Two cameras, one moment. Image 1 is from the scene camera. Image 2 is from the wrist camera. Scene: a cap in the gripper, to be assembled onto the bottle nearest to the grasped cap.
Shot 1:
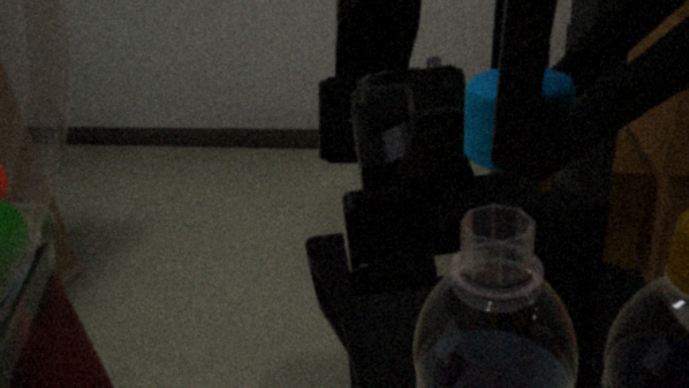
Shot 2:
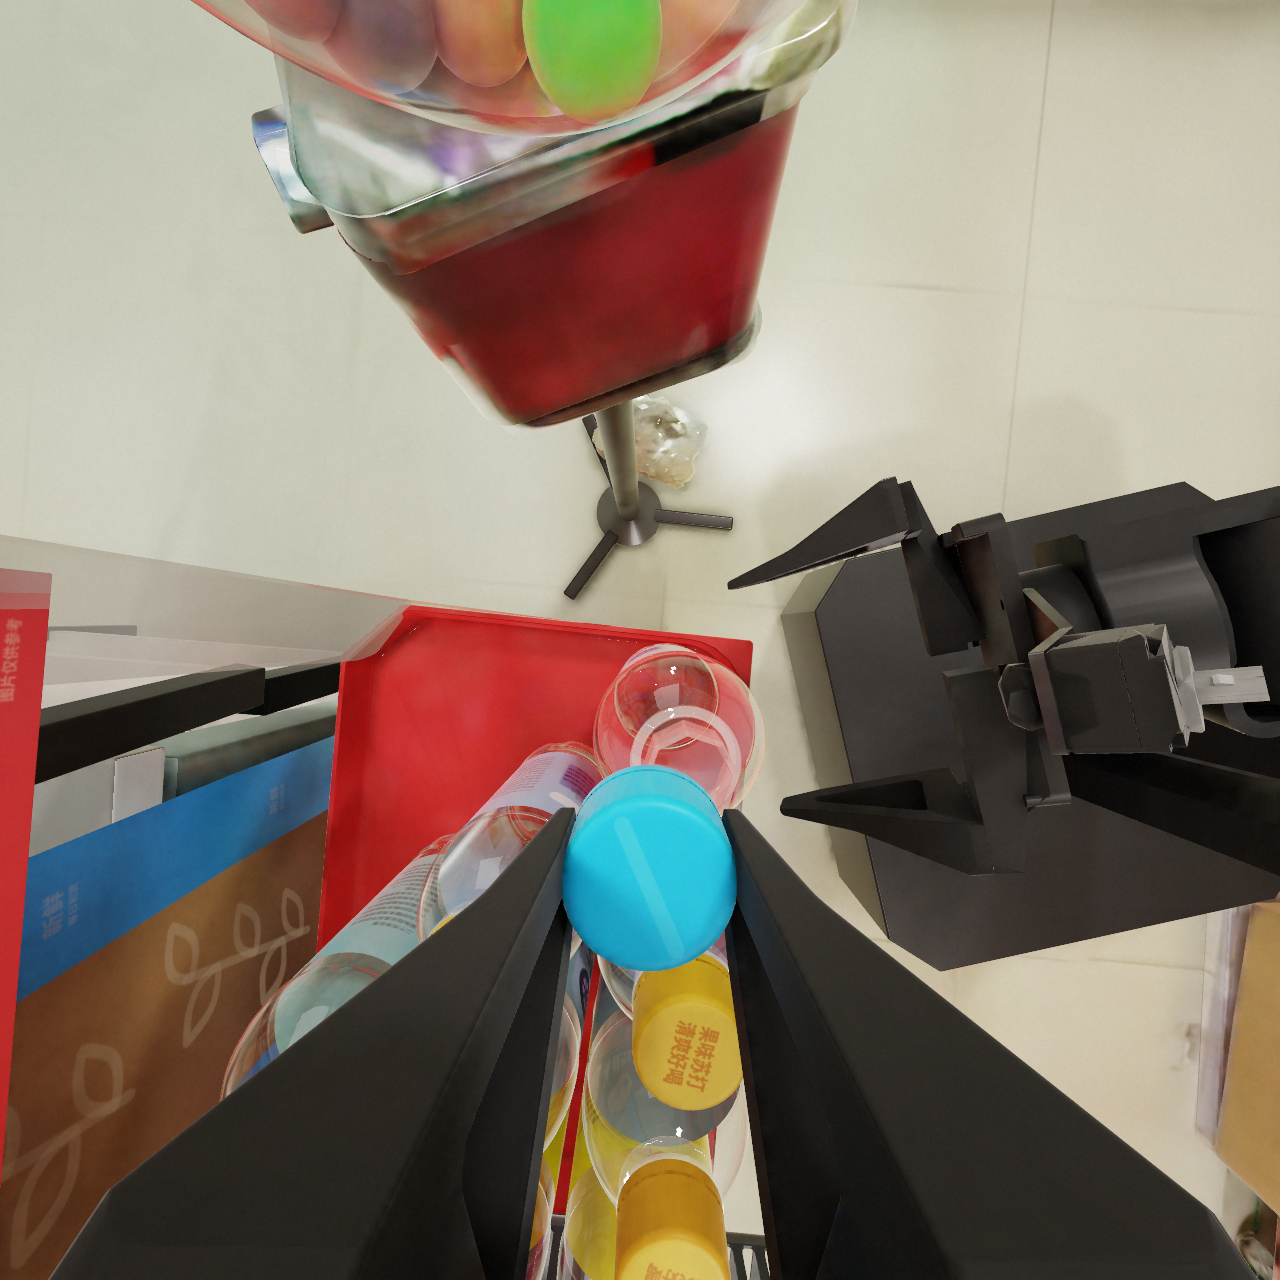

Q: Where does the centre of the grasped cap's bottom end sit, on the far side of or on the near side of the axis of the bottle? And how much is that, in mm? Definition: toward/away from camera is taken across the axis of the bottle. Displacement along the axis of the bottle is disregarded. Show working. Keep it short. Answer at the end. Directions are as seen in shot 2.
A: Shot 2: leading end at [648, 840], bottle at [690, 778]
Shot 1: leading end at [516, 149], bottle at [497, 222]
Let g be the gap along the axis, d the offset away from shot 2's camera, and s the offset to the right in shot 2
s ≈ -11.1 mm
In shot 2 it looks 8.9 mm out along the axis: 0.26 g + 0.95 d + 0.14 s = 8.9
In shot 1 it looks 21.4 mm out along the axis: 0.85 g + 0.11 d + 0.52 s = 21.4
Solving: g = 31.7 mm, d = 2.3 mm
Final answer: far side, 2.3 mm
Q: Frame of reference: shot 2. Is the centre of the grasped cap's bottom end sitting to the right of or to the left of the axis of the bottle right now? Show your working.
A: Leading end at [648, 840], bottle at [690, 778]
Gap along the axis ≈ 31.7 mm
Pushed straight on, it lands at [647, 793]
Its miss has a component of 44.2 px left
Scale that way ≈ 3.98 px/mm
Offset = 44.2 / 3.98 = 11.1 mm
Final answer: left
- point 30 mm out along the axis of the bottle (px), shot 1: [500, 139]
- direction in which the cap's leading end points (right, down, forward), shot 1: [0.09, 0.88, 0.47]
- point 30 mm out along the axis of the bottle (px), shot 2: [702, 818]
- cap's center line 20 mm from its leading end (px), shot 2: [649, 886]
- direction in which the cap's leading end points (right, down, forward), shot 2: [0.01, -0.02, 1.00]
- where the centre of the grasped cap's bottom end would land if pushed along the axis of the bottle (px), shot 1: [511, 240]
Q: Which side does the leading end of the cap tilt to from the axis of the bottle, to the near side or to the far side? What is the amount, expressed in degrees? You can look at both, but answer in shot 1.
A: 0 deg
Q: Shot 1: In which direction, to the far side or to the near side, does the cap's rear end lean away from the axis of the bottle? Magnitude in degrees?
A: 0 deg
